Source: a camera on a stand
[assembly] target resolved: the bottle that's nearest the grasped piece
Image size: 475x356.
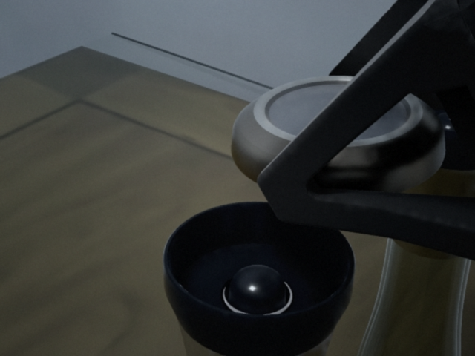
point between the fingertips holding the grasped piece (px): (307, 140)
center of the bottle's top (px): (259, 253)
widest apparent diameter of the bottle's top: 191 px
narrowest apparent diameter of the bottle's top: 115 px
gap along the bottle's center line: 30.4 mm
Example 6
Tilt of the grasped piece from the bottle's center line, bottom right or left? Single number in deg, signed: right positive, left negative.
+4
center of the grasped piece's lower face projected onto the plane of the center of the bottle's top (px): (328, 228)
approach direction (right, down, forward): [-0.02, 0.85, 0.52]
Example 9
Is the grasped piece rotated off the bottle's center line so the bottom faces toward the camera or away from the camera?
toward
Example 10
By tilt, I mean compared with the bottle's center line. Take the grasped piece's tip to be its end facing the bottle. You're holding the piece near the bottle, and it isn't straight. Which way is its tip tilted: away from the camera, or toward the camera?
toward
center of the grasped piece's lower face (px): (336, 147)
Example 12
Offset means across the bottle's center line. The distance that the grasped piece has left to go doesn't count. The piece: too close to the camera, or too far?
Too far
